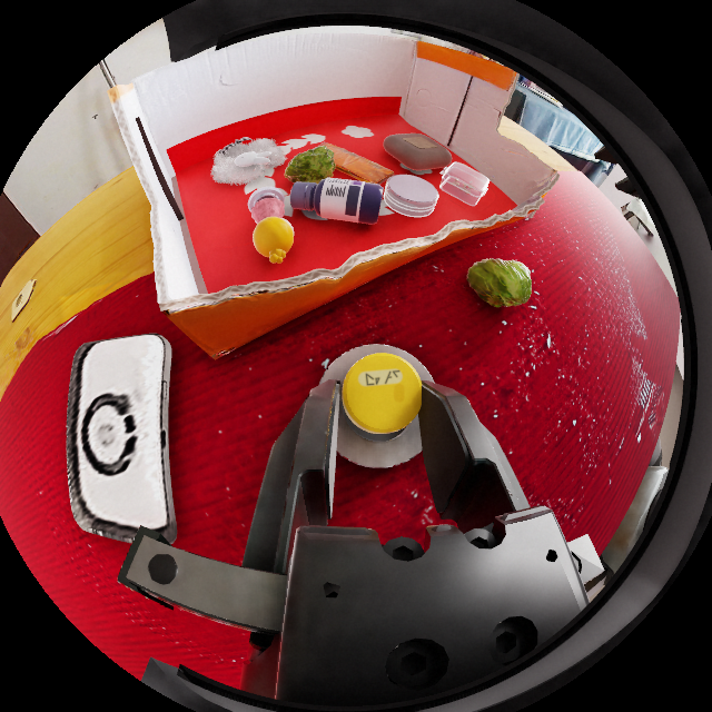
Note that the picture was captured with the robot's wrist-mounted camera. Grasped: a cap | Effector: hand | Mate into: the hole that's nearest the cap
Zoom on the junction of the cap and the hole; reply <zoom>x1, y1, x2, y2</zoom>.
<zoom>310, 340, 450, 480</zoom>
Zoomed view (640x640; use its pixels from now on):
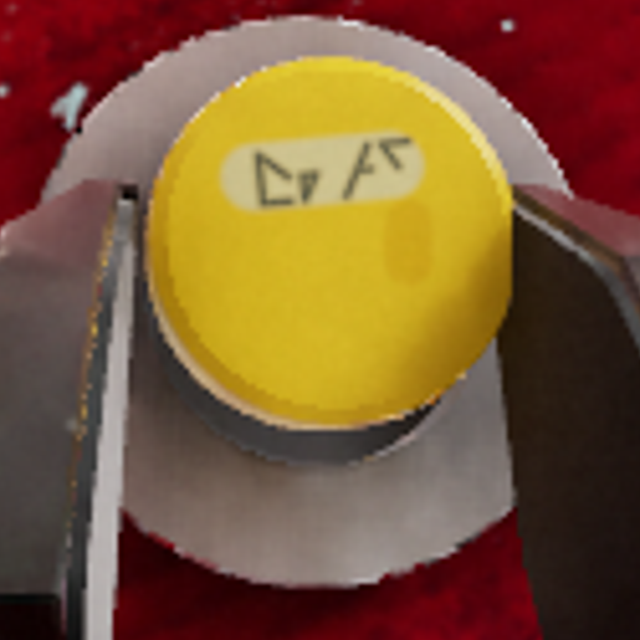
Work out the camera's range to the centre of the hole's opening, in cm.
11.4 cm
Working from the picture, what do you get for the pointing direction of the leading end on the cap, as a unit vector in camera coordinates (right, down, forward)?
[-0.03, 0.28, 0.96]
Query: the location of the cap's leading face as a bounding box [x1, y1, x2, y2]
[147, 88, 489, 429]
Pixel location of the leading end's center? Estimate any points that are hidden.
[321, 255]
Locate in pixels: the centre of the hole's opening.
[321, 290]
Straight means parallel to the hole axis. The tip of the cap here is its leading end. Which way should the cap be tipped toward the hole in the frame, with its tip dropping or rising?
dropping
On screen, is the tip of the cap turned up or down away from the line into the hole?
up
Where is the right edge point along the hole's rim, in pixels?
[489, 290]
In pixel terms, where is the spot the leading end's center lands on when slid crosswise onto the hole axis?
[326, 284]
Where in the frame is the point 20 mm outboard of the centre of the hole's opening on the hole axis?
[366, 245]
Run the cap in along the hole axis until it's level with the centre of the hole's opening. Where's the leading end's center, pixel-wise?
[315, 262]
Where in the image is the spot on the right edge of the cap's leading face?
[490, 254]
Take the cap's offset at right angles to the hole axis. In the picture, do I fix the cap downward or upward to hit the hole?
Fix it downward in the picture.
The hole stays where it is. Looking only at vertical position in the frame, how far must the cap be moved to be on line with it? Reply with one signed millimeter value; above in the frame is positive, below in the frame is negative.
-2.6 mm
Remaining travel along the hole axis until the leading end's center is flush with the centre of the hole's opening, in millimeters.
Can't tell exactly from nearly end-on: probably 0 to 8 mm. A look from the side would settle it.
